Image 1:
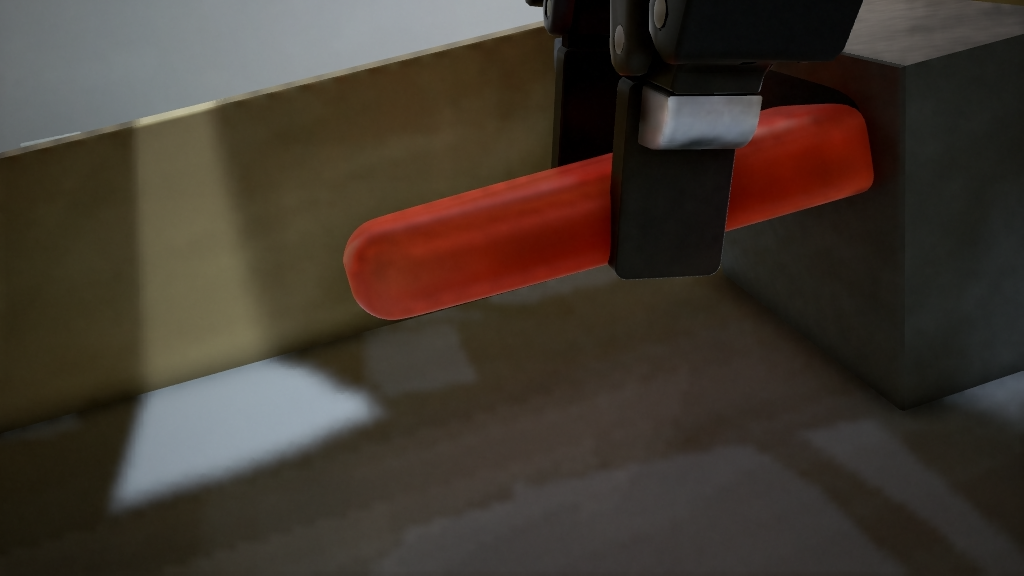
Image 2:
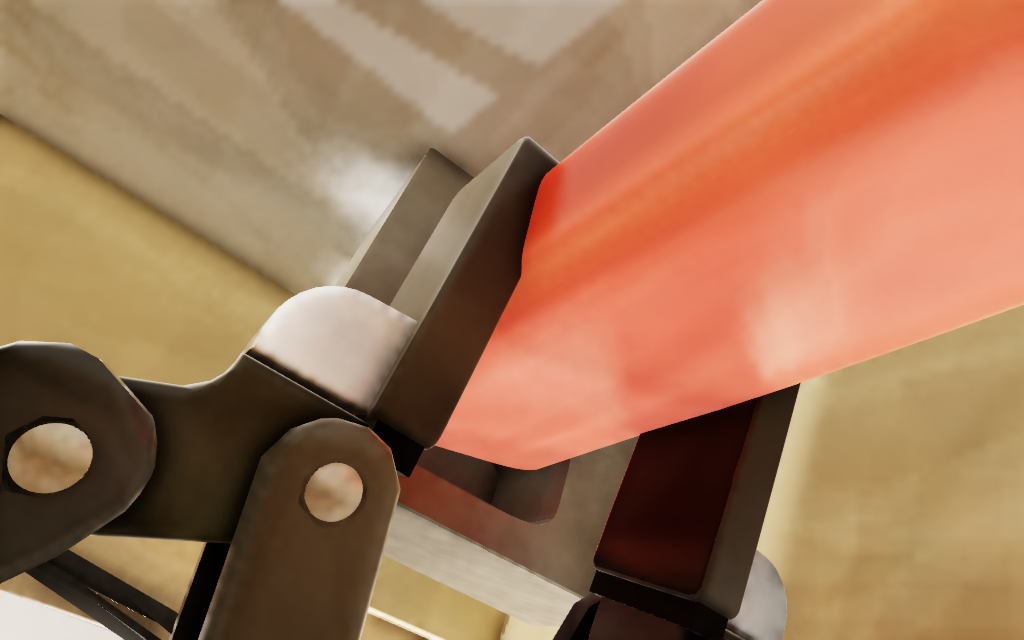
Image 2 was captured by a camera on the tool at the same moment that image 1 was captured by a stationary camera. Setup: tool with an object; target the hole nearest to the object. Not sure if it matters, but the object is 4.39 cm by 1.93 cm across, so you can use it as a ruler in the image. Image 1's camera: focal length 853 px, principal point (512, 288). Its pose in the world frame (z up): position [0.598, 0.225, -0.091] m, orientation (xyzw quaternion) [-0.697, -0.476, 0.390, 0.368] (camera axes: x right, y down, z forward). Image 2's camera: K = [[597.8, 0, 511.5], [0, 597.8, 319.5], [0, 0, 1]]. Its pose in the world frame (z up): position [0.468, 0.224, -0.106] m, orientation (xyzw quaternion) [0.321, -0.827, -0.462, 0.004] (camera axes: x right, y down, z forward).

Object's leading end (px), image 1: (814, 147)
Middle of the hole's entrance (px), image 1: (801, 124)
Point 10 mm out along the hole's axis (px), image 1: (761, 135)
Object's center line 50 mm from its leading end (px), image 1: (604, 205)
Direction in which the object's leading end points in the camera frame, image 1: [0.95, -0.28, 0.14]
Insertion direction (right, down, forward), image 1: [0.95, -0.28, 0.14]
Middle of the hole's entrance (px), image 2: (473, 434)
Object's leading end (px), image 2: (458, 403)
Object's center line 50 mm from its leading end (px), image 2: (636, 305)
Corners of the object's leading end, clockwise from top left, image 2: (365, 321), (553, 391), (545, 479), (339, 418)
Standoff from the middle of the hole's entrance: 0.2 mm
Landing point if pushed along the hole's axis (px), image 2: (458, 403)
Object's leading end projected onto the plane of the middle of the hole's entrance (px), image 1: (815, 146)

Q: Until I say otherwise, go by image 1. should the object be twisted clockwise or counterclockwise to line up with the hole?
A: clockwise

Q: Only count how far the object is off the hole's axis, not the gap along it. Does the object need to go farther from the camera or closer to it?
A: Farther from the camera, by 3.5 mm.

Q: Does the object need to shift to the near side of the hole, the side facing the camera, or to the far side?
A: far

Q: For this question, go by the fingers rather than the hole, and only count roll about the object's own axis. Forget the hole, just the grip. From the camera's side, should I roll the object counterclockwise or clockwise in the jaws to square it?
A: clockwise

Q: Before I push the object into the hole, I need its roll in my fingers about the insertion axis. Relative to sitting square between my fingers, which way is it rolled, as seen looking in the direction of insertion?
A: Counterclockwise

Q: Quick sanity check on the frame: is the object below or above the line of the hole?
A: Below

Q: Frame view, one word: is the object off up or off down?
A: down

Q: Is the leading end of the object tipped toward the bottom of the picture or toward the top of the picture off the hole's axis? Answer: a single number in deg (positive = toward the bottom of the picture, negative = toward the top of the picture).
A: 0

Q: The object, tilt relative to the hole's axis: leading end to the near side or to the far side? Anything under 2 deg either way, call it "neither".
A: neither

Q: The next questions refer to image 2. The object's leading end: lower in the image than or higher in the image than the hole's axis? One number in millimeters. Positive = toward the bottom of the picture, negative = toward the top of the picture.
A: -6.6
